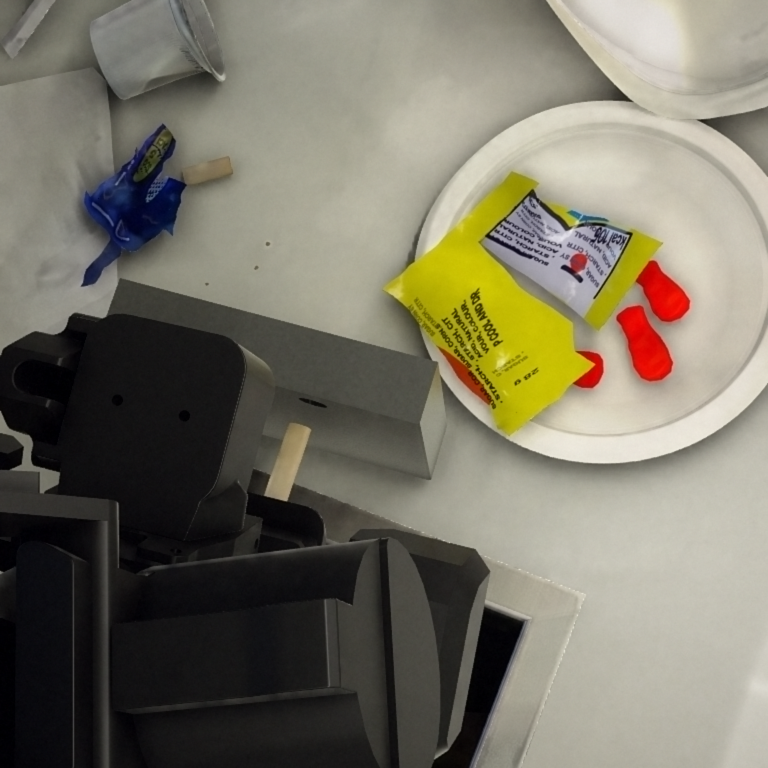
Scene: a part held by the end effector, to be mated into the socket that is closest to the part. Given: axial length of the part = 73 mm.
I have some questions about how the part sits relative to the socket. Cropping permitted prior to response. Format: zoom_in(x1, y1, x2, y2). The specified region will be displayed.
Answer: zoom_in(240, 360, 390, 510)
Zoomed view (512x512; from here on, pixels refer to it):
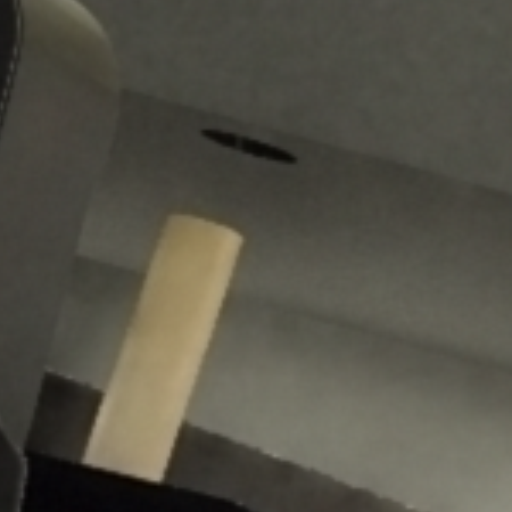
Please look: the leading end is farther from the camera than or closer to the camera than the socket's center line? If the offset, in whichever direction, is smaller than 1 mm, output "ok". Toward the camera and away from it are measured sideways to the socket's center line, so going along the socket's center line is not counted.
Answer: farther
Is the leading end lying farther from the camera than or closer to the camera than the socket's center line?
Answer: farther
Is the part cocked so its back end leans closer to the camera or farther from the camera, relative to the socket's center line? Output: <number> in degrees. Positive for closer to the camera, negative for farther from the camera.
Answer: 7
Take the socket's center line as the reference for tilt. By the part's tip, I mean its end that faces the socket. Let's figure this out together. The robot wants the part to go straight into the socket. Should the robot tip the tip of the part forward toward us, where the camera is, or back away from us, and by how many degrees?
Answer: Forward toward us, 7 degrees.
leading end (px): (204, 228)
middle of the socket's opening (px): (249, 146)
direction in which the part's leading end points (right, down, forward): [0.29, -0.88, 0.37]
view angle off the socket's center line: 77°
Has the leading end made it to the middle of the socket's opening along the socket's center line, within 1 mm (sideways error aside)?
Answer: no
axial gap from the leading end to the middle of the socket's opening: 9.0 mm
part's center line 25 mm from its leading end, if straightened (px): (133, 452)
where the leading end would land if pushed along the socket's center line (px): (230, 148)
